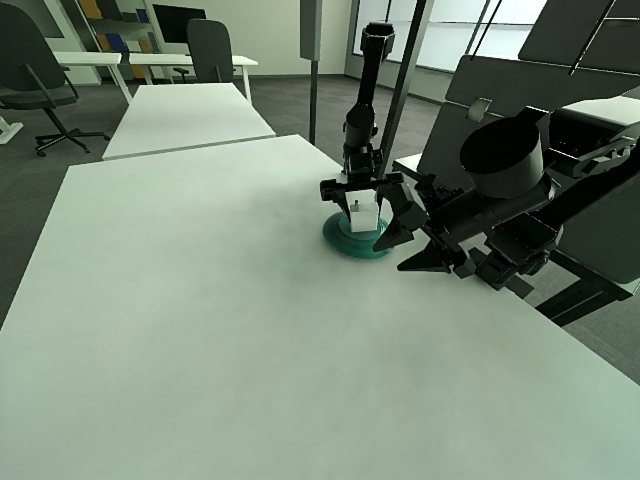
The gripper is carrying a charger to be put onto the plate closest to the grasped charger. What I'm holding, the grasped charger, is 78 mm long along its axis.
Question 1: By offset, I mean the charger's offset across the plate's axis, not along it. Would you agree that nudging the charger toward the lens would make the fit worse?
Yes

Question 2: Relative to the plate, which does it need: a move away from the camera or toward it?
away

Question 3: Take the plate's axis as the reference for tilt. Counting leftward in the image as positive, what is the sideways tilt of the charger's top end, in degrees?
9°

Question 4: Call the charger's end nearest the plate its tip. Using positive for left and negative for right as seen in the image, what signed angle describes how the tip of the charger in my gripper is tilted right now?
-9°

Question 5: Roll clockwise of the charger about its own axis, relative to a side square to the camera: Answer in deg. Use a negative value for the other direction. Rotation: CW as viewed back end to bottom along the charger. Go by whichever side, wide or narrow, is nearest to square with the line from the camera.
-10

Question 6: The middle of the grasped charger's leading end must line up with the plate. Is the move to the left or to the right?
left

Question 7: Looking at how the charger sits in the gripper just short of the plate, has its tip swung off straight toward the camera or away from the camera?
Its tip has swung 7° away from the camera.

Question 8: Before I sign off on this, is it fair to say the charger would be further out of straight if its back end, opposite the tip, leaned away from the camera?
No
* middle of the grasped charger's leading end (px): (363,227)
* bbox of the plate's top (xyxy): [336, 211, 382, 241]
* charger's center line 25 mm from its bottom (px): (363,219)
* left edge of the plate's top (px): (336,220)
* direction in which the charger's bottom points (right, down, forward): [0.12, 0.66, 0.74]
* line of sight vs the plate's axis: 51 degrees

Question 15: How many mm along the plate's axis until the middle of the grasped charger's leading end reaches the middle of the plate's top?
Can't tell exactly at this size: about 0 to 21 mm. A closer look would help.
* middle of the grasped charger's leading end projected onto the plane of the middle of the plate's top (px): (362,230)
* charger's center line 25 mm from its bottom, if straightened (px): (365,219)
